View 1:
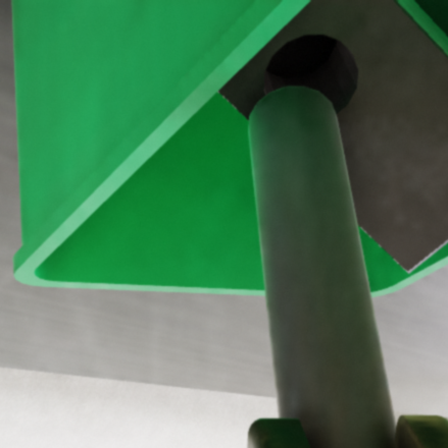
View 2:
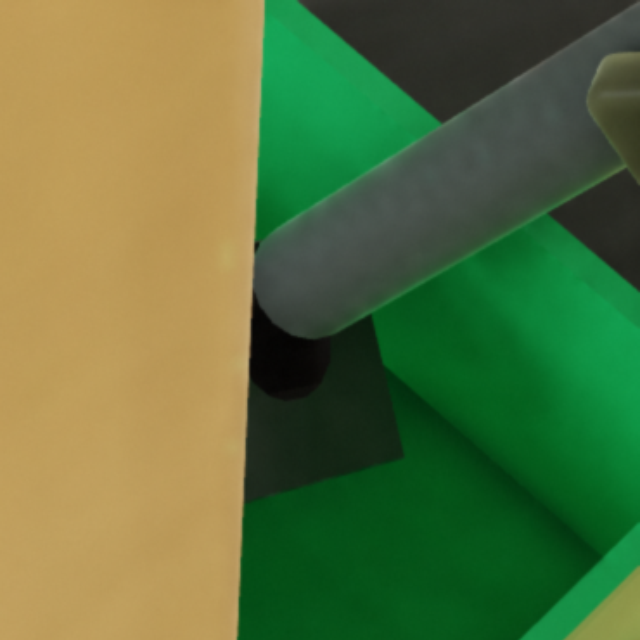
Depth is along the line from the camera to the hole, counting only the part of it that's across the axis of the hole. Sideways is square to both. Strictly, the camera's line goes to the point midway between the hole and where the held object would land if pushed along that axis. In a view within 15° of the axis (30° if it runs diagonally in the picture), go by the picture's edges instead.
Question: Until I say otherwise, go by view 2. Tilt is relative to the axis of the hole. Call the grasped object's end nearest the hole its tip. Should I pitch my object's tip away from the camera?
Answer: No.

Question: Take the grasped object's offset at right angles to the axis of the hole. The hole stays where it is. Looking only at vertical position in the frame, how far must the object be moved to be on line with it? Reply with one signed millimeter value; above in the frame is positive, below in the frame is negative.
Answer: -6.4 mm

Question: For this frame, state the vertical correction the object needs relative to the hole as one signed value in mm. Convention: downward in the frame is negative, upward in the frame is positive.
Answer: -6.4 mm

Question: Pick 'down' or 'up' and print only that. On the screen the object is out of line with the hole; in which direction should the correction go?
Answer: down

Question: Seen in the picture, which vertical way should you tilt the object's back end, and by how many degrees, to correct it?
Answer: Down, 10°

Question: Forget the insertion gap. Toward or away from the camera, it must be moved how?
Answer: Away from the camera
